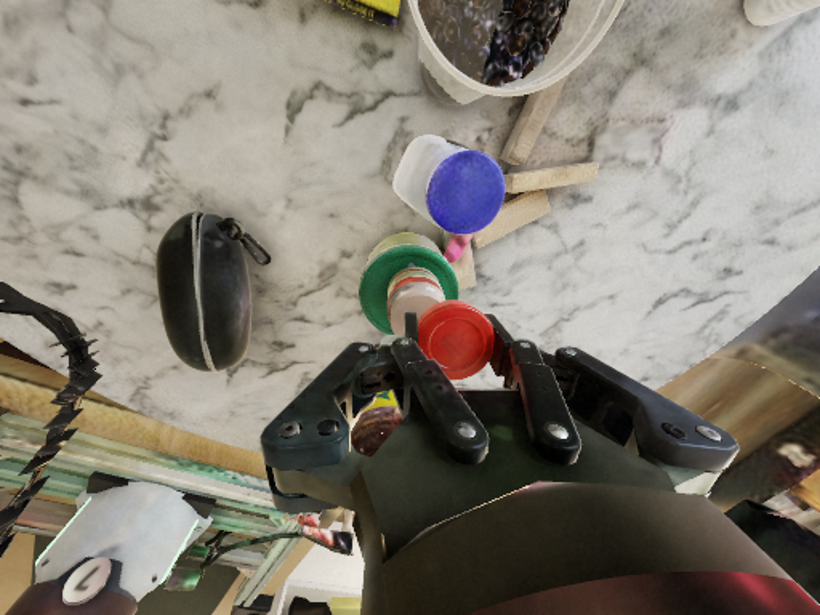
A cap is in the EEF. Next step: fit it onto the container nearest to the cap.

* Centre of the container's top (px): (419, 321)
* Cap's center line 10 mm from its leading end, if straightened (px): (454, 346)
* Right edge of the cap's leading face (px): (487, 326)
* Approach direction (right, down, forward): [-0.06, -0.45, 0.89]
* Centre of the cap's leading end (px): (451, 336)
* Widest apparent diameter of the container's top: 58 px
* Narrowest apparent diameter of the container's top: 49 px
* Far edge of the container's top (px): (425, 344)

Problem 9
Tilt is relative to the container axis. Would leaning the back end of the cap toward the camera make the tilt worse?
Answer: Yes
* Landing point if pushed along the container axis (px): (443, 313)
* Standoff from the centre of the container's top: 28.8 mm
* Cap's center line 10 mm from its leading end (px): (454, 342)
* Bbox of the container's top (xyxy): [390, 295, 447, 345]
